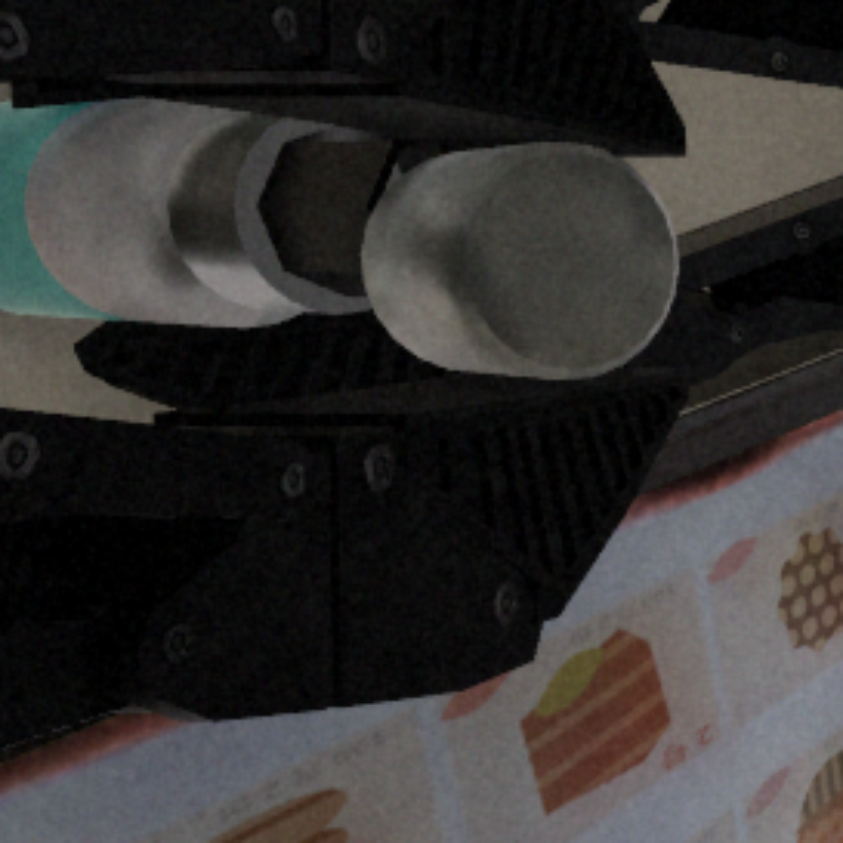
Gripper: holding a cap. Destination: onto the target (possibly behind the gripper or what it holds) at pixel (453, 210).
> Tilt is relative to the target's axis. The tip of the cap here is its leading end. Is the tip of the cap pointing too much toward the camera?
No
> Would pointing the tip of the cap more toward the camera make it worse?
No
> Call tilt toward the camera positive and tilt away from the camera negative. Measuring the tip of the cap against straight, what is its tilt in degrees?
-13.4°
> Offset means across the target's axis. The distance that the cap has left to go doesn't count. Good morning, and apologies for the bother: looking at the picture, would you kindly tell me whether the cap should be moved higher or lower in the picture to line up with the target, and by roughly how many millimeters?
Higher, by 7.1 mm
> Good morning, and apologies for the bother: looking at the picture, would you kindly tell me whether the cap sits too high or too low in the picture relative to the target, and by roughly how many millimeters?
Too low, by 7.1 mm
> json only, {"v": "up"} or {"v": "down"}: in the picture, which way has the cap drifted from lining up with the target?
{"v": "down"}
